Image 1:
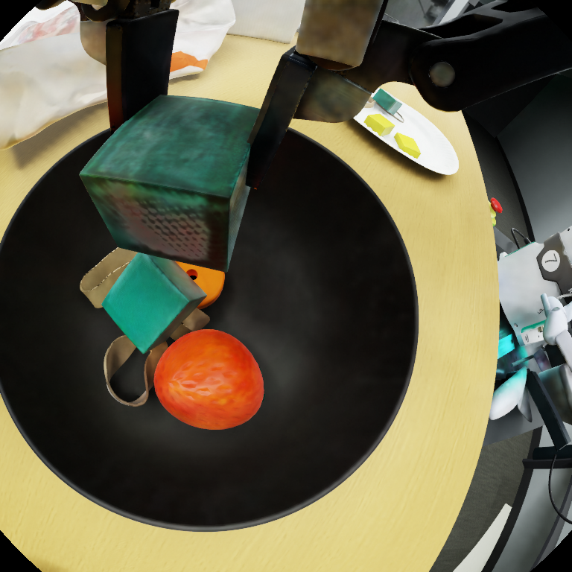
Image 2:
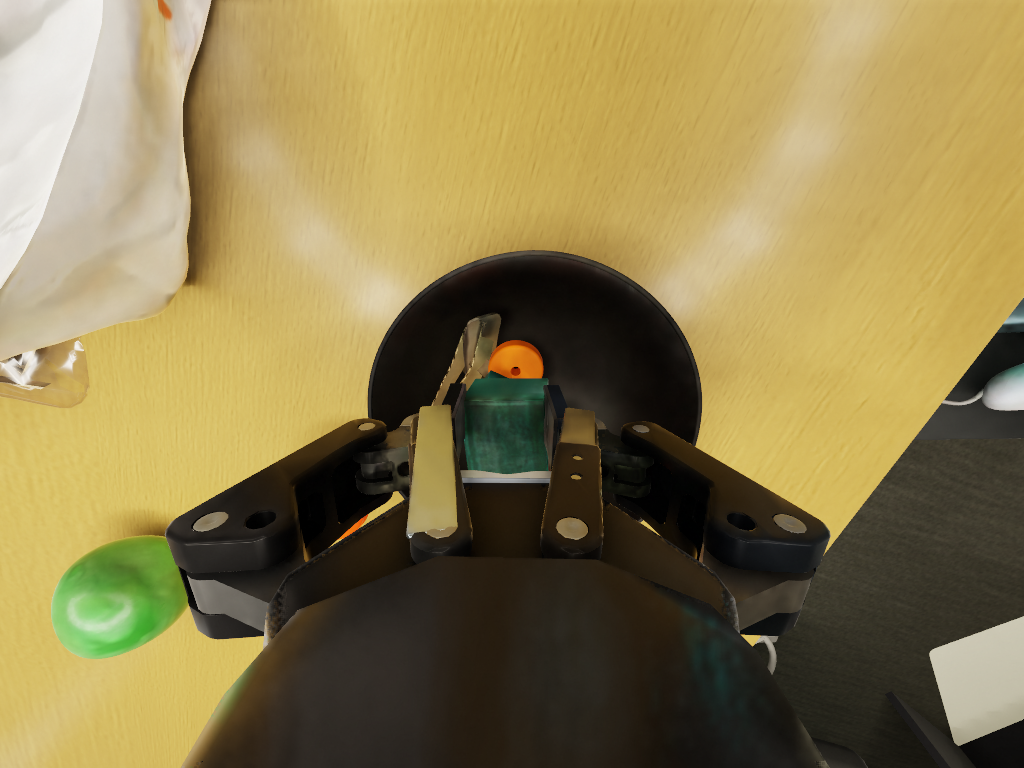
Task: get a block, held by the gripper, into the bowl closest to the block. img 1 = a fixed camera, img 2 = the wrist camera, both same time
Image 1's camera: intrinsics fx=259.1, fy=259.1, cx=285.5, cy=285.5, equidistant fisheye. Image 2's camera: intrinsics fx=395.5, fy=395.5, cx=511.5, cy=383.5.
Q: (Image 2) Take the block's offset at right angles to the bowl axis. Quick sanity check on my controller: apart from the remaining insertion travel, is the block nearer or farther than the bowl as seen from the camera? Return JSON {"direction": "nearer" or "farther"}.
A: {"direction": "nearer"}

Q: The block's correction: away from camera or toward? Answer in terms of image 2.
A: Away from the camera.

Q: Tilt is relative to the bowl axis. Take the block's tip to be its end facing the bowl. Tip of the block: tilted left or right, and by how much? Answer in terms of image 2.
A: Right by 3.4°

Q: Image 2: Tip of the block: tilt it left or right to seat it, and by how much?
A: Left by 3.4°

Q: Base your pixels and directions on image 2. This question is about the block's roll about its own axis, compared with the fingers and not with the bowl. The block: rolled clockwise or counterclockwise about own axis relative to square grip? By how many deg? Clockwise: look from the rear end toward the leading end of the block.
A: Counterclockwise, 5.0°
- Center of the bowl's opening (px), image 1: (201, 248)
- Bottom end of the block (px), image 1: (188, 209)
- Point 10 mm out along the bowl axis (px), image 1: (201, 230)
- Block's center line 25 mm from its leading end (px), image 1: (184, 146)
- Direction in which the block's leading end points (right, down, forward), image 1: [-0.24, 0.41, 0.88]
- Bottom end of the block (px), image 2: (514, 414)
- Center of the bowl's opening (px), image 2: (530, 426)
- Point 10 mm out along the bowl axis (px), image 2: (530, 436)
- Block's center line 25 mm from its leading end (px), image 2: (508, 438)
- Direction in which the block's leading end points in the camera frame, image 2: [0.11, -0.34, 0.93]
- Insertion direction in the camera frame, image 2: [0.05, -0.37, 0.93]
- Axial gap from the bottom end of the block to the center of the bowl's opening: 4.9 mm
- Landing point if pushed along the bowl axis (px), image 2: (514, 409)
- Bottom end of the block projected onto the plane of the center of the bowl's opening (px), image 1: (188, 218)

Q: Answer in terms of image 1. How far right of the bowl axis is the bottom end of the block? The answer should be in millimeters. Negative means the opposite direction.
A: -3.9

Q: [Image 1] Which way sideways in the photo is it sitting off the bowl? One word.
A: left

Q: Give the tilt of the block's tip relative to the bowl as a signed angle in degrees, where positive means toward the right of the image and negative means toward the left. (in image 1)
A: +2.4°

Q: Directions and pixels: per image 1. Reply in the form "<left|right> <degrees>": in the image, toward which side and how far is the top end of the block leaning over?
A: left 2.4
